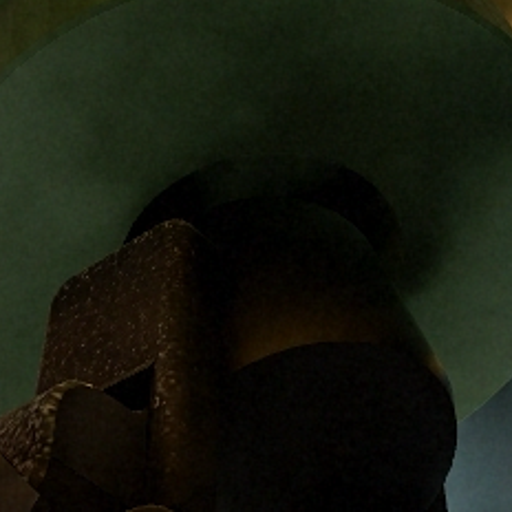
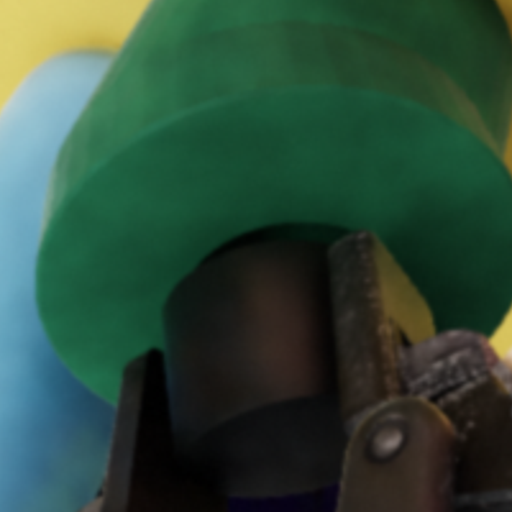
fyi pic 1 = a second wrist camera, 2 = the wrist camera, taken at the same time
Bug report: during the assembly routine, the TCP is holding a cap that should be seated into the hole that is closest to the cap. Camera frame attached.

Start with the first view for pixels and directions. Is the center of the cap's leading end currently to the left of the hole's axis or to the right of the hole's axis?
Left
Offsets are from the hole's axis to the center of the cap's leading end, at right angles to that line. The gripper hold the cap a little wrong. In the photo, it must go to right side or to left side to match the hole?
Right side
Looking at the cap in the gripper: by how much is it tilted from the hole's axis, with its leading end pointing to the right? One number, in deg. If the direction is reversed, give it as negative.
-7
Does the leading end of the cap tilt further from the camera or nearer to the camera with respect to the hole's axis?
Further
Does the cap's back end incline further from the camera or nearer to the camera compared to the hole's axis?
Nearer
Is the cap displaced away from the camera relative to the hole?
Yes
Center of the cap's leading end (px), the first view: x=248, y=318
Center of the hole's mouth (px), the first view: x=263, y=272
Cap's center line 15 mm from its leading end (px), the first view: x=279, y=394
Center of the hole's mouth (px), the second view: x=289, y=302
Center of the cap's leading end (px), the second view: x=268, y=310
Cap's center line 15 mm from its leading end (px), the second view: x=285, y=385
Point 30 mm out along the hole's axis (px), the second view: x=313, y=445
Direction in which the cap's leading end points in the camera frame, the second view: [-0.19, -0.81, 0.56]
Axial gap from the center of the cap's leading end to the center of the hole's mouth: 4 mm
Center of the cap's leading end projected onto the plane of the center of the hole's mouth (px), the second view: x=266, y=293
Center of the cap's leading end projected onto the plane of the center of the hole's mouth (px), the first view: x=245, y=299
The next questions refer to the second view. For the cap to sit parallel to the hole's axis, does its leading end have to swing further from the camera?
Yes
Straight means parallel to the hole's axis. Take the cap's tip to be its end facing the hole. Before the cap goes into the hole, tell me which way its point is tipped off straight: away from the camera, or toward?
Toward
